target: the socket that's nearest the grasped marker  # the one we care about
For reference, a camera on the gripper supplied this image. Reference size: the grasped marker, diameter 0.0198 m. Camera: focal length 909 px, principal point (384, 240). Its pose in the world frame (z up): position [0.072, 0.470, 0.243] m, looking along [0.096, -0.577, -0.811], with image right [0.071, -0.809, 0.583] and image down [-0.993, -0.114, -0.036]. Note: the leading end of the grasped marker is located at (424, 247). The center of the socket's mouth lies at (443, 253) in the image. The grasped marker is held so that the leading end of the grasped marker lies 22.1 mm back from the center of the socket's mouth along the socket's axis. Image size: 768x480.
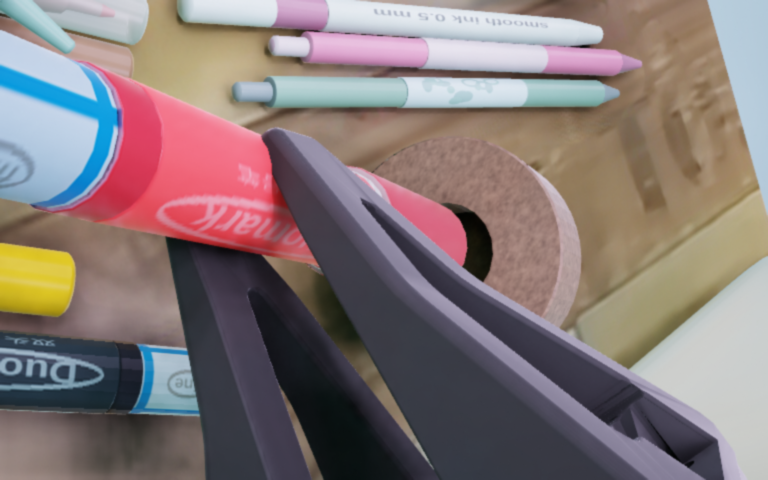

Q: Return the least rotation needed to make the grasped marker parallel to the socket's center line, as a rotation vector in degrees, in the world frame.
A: [-1, 0, 0]
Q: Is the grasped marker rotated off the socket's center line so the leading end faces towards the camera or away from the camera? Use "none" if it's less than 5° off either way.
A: none
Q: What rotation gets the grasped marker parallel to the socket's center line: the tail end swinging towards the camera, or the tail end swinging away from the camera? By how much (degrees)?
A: 1° away
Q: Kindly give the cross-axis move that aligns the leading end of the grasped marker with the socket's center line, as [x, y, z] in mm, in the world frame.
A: [0.9, 1.9, -3.1]
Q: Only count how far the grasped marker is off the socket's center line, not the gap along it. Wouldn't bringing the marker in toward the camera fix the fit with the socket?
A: No
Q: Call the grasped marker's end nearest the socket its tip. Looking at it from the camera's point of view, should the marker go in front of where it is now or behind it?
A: behind
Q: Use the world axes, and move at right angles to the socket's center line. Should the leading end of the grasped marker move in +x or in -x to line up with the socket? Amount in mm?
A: 0.9 mm +x
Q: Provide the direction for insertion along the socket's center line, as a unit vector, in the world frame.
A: [0.00, -0.86, -0.51]
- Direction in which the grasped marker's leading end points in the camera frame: [0.38, 0.11, 0.92]
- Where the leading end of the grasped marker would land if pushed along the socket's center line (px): (457, 257)
